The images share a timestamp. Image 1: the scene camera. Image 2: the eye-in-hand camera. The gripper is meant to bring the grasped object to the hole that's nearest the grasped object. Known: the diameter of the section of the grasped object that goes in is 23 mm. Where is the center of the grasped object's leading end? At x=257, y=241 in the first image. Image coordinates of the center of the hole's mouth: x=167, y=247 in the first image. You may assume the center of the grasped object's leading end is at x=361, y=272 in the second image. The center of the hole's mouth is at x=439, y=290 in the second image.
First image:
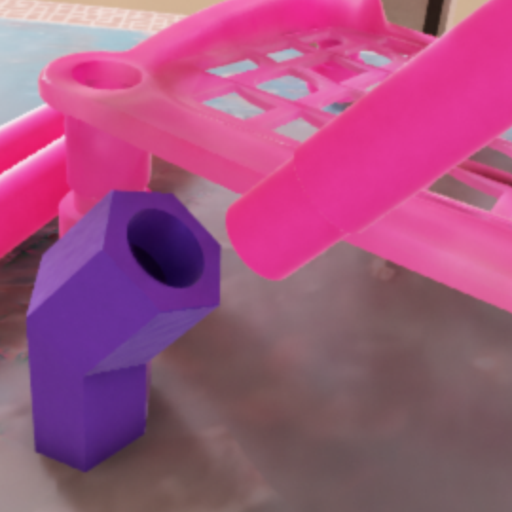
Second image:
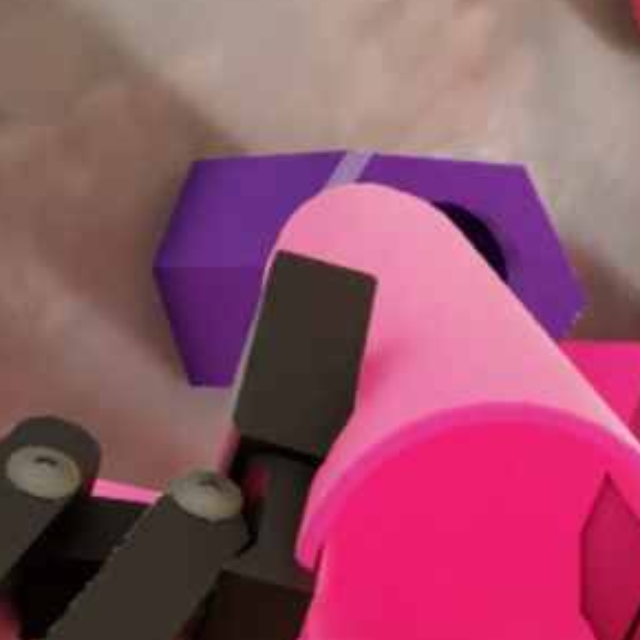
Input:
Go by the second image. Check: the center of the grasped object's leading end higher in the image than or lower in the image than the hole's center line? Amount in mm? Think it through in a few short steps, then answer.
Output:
Leading end at x=361, y=272, hole at x=439, y=290
Gap along the axis ≈ 23.5 mm
Pushed straight in, it lands at x=341, y=261
Its miss has a component of 29.7 px toward the top of the picture
Scale that way ≈ 7.35 px/mm
Offset = 29.7 / 7.35 = 4.0 mm
Answer: 4.0 mm higher
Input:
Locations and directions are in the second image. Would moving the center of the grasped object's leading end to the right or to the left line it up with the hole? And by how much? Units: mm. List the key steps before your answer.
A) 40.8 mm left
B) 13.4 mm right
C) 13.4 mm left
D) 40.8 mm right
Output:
Leading end at x=361, y=272, hole at x=439, y=290
Gap along the axis ≈ 23.5 mm
Pushed straight in, it lands at x=341, y=261
Its miss has a component of 97.7 px to the left
Scale that way ≈ 7.31 px/mm
Offset = 97.7 / 7.31 = 13.4 mm
Answer: B
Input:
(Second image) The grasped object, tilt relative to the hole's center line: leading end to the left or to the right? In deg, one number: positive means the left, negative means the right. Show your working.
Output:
Leading end at x=361, y=272
50 mm back along its center line: x=384, y=330
If it were straight, that would be at x=413, y=301
The difference has a component of 28.6 px to the left
At about 9.32 px/mm, that's 28.6 / 9.32 = 3.1 mm
Its tail end leans asin(3.1 / 50) = 4° that way, so its leading end points to the right
Answer: -4
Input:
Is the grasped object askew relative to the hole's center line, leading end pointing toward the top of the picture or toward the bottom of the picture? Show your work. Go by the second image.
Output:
Leading end at x=361, y=272
50 mm back along its center line: x=384, y=330
If it were straight, that would be at x=413, y=301
The difference has a component of 28.7 px toward the bottom of the picture
At about 9.37 px/mm, that's 28.7 / 9.37 = 3.1 mm
Its tail end leans asin(3.1 / 50) = 4° that way, so its leading end points toward the top of the picture
Answer: Up
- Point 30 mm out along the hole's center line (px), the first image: x=241, y=182
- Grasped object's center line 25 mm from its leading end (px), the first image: x=332, y=186
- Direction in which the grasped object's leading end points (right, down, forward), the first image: [-0.77, 0.57, 0.28]
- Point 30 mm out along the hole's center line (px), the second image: x=474, y=307
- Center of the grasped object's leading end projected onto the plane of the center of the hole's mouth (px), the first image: x=197, y=290
